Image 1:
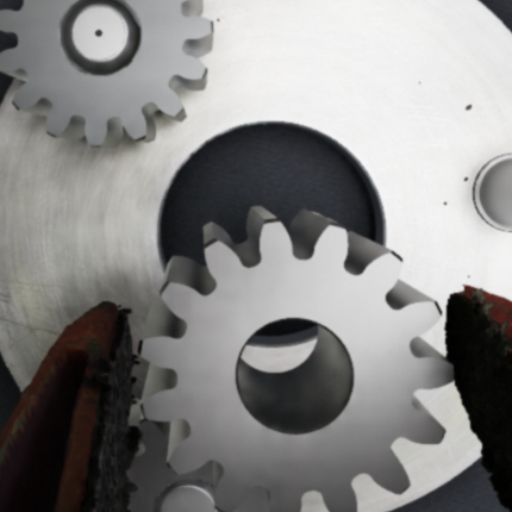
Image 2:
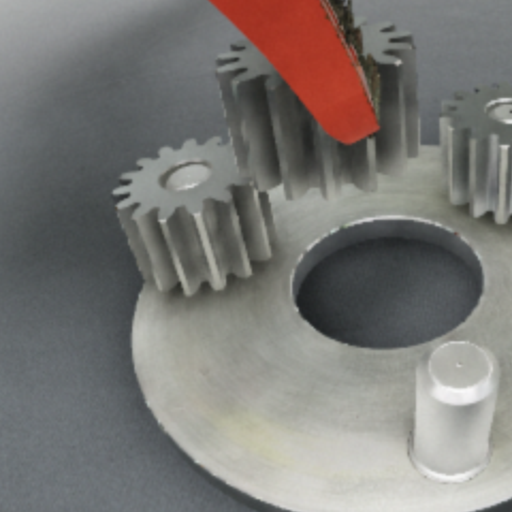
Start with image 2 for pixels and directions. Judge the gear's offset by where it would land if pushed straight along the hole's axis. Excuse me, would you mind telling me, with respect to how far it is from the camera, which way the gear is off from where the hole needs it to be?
Too far from the camera
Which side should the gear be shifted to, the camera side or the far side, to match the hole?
The camera side, 3 mm.
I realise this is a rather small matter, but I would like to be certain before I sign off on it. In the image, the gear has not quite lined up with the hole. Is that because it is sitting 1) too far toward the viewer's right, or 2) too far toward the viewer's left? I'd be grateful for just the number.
2
